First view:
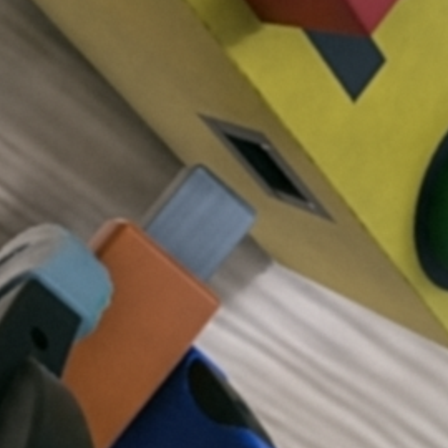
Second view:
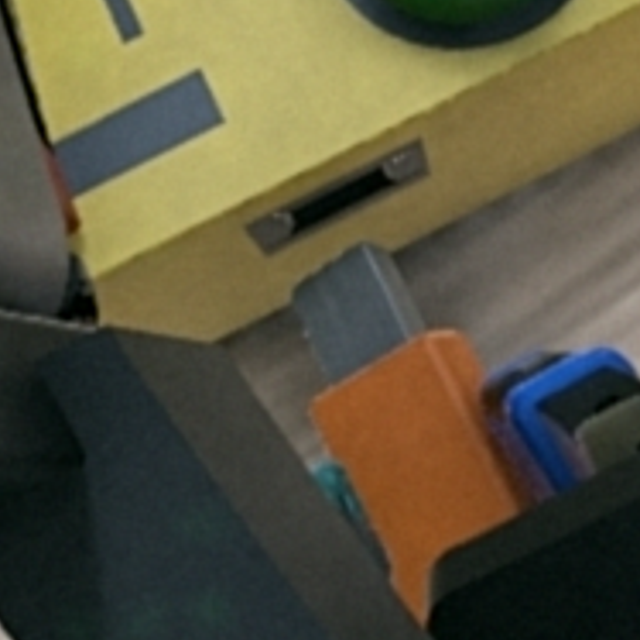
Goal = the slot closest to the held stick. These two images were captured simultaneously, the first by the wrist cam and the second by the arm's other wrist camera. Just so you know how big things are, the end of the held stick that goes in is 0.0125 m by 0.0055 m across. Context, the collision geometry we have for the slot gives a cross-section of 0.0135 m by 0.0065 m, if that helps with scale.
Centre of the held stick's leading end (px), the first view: (225, 186)
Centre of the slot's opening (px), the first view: (265, 167)
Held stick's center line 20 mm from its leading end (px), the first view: (143, 286)
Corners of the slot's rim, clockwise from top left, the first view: (225, 134), (260, 145), (306, 200), (270, 186)
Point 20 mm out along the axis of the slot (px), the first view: (189, 267)
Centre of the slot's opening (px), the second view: (340, 199)
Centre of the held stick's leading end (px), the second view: (333, 263)
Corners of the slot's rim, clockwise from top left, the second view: (281, 217), (389, 163), (396, 182), (293, 234)
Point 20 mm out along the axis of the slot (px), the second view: (411, 340)
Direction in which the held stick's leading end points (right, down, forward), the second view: [-0.42, -0.84, 0.33]
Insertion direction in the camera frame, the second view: [-0.43, -0.83, 0.36]
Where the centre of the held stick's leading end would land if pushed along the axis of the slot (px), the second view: (309, 215)
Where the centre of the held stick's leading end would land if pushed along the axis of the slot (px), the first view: (252, 151)

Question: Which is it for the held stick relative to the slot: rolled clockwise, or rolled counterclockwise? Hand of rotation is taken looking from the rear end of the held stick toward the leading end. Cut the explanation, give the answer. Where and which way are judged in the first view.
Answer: Counterclockwise

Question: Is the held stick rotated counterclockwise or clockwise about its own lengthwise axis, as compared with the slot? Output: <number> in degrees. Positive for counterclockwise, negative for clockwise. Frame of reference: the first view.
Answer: 27

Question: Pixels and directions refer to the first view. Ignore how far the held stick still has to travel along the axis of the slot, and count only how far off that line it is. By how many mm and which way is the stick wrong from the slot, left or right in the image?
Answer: 3.1 mm left

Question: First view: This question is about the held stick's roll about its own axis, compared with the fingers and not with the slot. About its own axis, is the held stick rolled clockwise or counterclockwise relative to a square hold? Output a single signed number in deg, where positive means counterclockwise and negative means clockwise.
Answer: 14

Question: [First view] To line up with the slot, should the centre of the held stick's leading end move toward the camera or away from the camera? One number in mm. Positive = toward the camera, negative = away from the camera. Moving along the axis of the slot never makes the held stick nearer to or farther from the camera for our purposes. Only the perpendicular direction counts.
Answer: -2.9

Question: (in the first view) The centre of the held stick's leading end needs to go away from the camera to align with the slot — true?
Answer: Yes

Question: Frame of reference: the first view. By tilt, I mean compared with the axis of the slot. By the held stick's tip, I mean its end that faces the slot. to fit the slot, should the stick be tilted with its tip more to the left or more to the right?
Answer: left

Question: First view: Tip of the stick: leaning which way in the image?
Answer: Right

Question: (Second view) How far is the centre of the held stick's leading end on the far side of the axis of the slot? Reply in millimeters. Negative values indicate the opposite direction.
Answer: 0.1
